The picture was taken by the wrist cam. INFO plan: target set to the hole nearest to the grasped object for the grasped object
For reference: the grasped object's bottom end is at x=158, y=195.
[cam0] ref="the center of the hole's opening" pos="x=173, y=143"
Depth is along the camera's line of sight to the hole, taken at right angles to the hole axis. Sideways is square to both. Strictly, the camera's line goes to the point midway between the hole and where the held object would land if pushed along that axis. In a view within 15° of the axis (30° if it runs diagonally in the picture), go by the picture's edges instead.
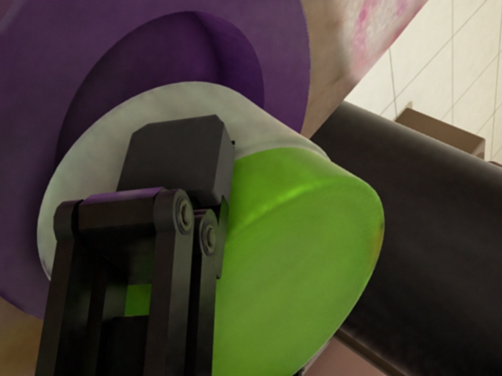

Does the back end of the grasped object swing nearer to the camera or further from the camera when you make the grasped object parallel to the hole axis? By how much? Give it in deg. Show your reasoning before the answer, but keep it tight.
Leading end at x=158, y=195
30 mm back along its center line: x=226, y=264
If it were straight, that would be at x=238, y=250
The difference has a component of 2.2 px nearer to the camera
At about 2.38 px/mm, that's 2.2 / 2.38 = 0.9 mm
Its back end leans asin(0.9 / 30) = 2° that way, so its leading end points further from the camera
Answer: further, 2°

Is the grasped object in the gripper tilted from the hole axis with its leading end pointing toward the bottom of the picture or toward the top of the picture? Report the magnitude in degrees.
up, 8°

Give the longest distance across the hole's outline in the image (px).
265 px

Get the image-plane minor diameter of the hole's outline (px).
186 px

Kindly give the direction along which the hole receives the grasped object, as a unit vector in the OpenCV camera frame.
[-0.72, -0.43, 0.55]

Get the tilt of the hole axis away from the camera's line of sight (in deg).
47°

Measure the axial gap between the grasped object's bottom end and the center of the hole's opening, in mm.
5.0 mm

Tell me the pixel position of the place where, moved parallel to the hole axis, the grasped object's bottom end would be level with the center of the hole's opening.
x=146, y=187
